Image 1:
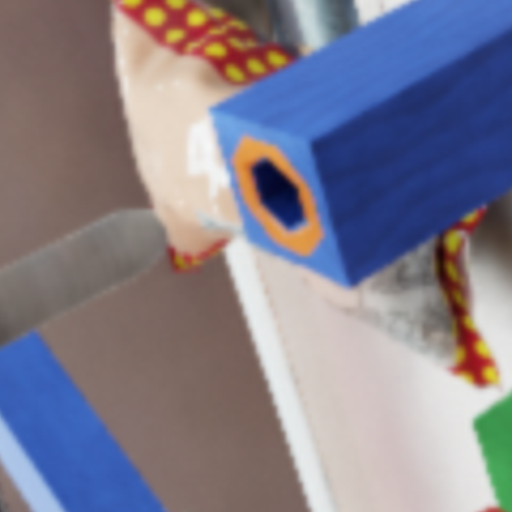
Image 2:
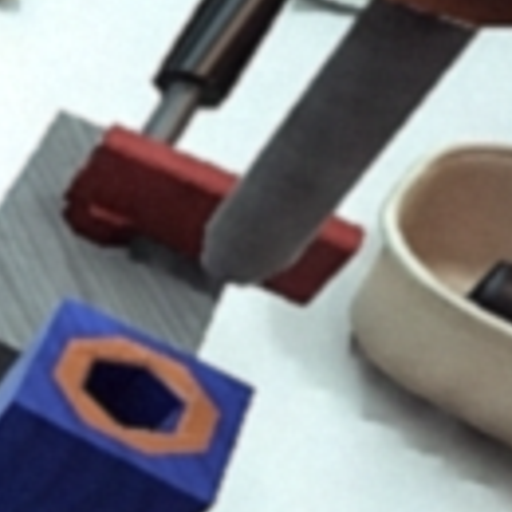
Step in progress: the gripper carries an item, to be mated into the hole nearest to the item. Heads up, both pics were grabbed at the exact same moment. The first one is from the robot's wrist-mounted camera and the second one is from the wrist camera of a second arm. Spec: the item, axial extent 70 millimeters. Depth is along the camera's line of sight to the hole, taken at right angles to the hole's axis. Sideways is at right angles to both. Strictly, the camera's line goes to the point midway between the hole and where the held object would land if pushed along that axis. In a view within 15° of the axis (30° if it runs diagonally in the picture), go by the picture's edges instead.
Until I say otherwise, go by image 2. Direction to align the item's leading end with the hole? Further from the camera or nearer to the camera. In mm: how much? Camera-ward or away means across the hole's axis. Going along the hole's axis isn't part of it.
5.1 mm nearer
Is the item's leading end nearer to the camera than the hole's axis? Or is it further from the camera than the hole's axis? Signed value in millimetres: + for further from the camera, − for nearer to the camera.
5.1
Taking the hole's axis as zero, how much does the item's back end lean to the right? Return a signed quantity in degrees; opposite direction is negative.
-2.9
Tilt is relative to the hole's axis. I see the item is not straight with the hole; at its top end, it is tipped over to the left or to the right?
It is tipped to the left.
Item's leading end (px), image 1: (158, 228)
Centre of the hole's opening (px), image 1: (275, 195)
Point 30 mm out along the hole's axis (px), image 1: (121, 284)
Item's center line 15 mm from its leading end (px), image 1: (74, 271)
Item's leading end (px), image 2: (229, 270)
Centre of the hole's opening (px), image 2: (135, 393)
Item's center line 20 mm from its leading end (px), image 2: (318, 152)
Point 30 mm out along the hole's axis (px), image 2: (265, 246)
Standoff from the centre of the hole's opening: 21.1 mm
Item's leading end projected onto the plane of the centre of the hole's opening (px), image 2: (142, 369)
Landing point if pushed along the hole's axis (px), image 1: (266, 167)
